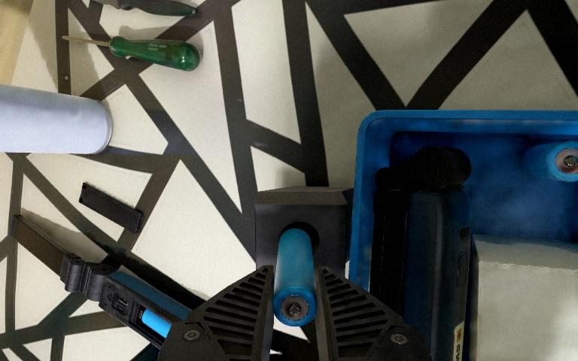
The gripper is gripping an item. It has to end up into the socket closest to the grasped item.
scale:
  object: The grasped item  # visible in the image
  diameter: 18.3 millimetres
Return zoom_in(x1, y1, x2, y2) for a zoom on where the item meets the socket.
zoom_in(250, 190, 360, 300)
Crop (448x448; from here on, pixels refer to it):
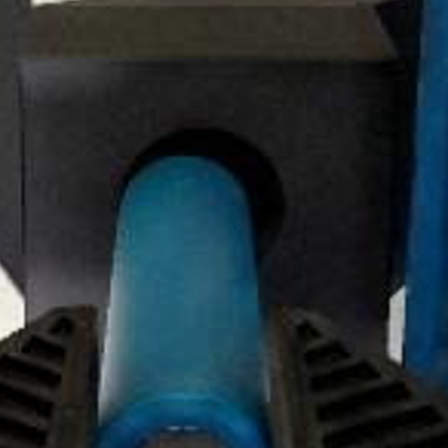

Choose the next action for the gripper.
Move the item 2.5 mm right. Then push it straight in.
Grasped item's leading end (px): (184, 215)
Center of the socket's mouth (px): (201, 207)
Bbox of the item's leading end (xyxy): [119, 153, 249, 275]
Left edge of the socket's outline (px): (117, 212)
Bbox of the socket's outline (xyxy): [117, 128, 285, 285]
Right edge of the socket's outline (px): (285, 203)
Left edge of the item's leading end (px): (119, 218)
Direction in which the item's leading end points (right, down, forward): [0.02, -0.24, 0.97]
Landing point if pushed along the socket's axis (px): (184, 211)
